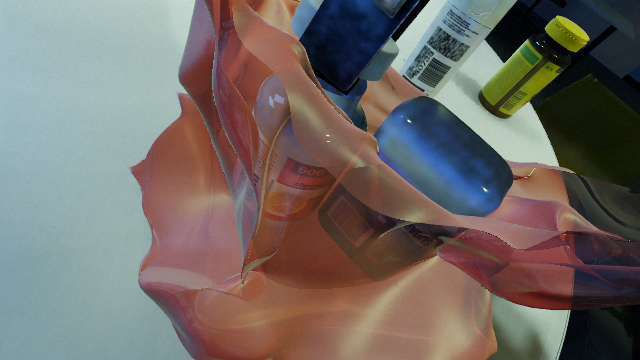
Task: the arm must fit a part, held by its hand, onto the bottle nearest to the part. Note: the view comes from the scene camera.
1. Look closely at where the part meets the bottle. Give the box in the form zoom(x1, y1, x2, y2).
zoom(210, 0, 420, 210)
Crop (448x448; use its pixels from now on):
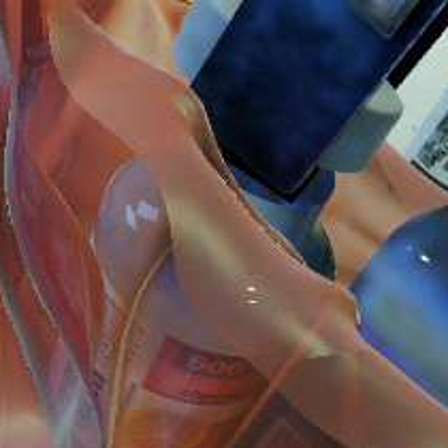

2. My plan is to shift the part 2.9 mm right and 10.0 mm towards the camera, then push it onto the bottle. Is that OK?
Not yet. That move goes the wrong way. Tilt the part's tail end 4° left and 11° towards the camera, pivoting on its lower end. Move the part 2.9 mm right and 10.0 mm away from the camera. Then slide it straight on.
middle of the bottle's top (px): [266, 152]
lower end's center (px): [273, 103]
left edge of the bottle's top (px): [196, 115]
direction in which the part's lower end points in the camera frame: [-0.47, 0.67, 0.58]
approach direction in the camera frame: [-0.37, 0.57, 0.73]
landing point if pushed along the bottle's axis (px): [241, 170]
